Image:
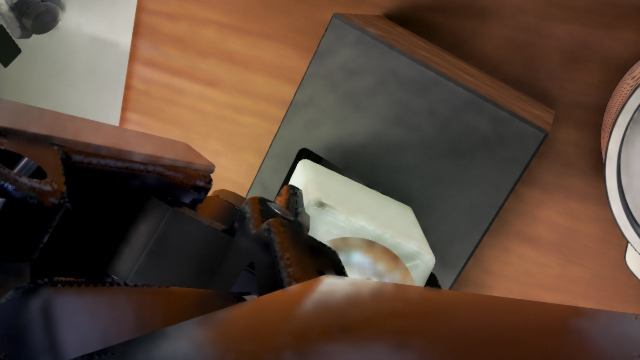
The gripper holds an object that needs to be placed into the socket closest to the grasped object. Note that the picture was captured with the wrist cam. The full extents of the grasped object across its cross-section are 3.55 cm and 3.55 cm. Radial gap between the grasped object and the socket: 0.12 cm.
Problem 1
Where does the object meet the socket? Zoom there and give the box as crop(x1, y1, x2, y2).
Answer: crop(240, 50, 550, 360)
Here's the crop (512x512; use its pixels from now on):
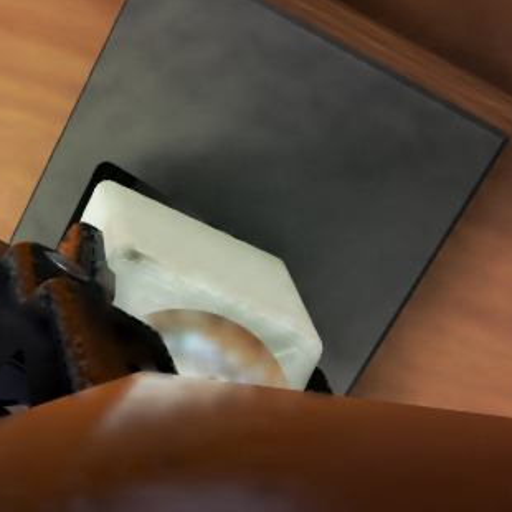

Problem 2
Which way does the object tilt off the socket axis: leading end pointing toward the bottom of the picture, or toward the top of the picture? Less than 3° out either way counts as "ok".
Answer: down

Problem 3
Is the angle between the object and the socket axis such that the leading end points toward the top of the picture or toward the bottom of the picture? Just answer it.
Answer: down

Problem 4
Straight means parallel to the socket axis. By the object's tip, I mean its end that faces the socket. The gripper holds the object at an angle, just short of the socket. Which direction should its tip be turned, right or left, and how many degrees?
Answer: Right, 21 degrees

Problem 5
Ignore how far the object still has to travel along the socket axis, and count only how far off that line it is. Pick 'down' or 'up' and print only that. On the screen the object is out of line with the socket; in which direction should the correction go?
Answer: down

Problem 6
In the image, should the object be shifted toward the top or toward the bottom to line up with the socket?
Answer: Toward the bottom

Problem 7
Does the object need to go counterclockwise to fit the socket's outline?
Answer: No

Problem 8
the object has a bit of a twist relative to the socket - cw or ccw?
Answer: ccw

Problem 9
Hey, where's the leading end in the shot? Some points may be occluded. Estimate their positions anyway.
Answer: (151, 312)

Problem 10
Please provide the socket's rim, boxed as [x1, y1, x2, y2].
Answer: [15, 156, 286, 438]

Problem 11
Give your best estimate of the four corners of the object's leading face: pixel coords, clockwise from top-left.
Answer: (101, 175), (289, 262), (200, 446), (13, 362)

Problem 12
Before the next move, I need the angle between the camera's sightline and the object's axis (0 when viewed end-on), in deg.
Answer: 11°

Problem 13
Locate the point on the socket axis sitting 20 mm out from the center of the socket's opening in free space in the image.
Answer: (105, 331)

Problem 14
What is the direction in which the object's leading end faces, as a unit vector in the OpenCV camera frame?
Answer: [-0.04, -0.11, 0.99]

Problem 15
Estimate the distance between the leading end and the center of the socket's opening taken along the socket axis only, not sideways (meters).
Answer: 0.0097 m

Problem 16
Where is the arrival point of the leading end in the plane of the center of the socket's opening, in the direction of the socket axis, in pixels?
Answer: (168, 297)
